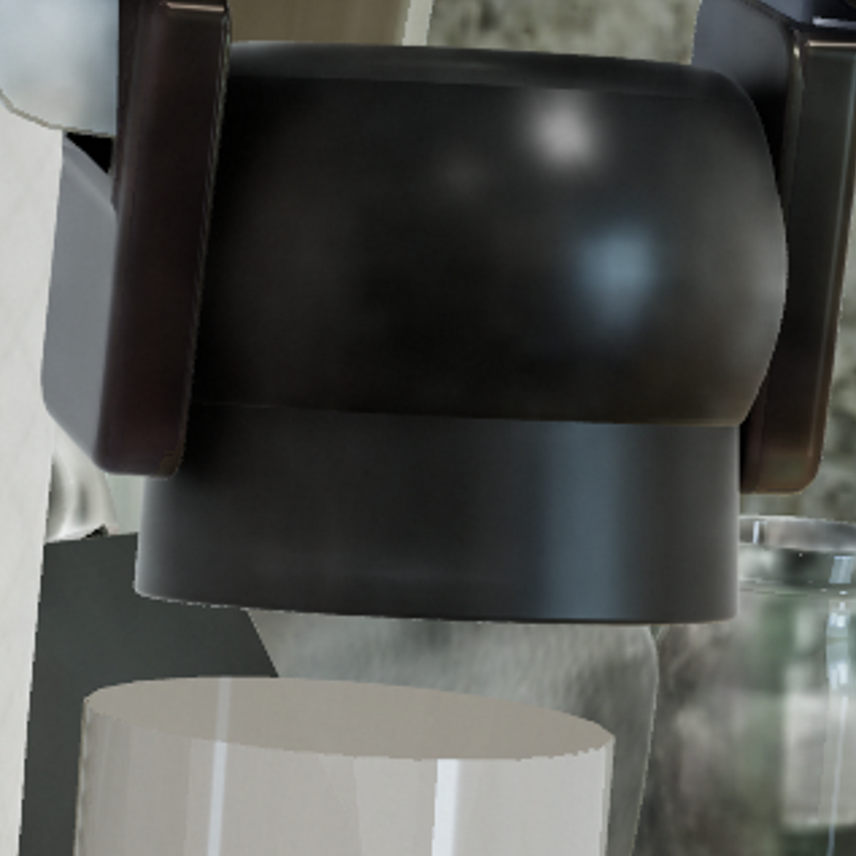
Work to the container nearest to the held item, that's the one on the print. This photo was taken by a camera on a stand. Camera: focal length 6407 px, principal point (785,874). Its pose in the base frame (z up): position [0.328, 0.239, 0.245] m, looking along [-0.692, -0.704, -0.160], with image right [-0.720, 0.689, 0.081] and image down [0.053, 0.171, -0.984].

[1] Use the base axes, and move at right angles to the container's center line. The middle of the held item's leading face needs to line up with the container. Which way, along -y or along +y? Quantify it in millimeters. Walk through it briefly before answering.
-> Move right ≈ -6.2 mm, along [-0.76, 0.65, 0.00]
Move farther from the camera ≈ 0.1 mm, along [-0.65, -0.76, 0.00]
y: -6.2 × 0.65 + 0.1 × -0.76 = -4.1 mm
Answer: -y, 4.1 mm
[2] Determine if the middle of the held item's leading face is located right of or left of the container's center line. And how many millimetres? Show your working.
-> Bottom at (437,606), container at (350,717)
Gap along the axis ≈ 9.3 mm
Pushed straight on, it lands at (428,722)
Its miss has a component of 78.0 px right
Scale that way ≈ 12.65 px/mm
Offset = 78.0 / 12.65 = 6.2 mm
Answer: right, 6.2 mm
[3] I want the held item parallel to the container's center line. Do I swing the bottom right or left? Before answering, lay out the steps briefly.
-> Bottom at (437,606)
30 mm back along its center line: (452,224)
If it were straight, that would be at (464,226)
The difference has a component of 11.7 px left
At about 12.78 px/mm, that's 11.7 / 12.78 = 0.9 mm
Its rear end leans asin(0.9 / 30) = 2° that way, so its bottom points right
Answer: left
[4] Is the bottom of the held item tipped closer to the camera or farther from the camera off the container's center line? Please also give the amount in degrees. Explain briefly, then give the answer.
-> If it were straight, the held item would be seen about 83° from end-on
It's seen about 87° from end-on
Its rear end leans 87 - 83 = 4° farther from the camera, so its bottom points closer to the camera
Answer: closer, 4 degrees
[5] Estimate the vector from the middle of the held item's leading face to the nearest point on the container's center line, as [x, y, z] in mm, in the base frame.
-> [4.6, -4.1, 0.0]
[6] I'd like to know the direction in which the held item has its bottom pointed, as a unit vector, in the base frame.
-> [0.03, 0.08, -1.00]
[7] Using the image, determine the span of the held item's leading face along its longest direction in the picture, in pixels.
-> 603 px
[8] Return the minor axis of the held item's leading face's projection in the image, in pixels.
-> 29 px
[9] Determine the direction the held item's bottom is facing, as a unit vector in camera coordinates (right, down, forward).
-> [-0.05, 1.00, 0.09]
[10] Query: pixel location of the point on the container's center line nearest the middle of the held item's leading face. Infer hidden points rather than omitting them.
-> (359,600)
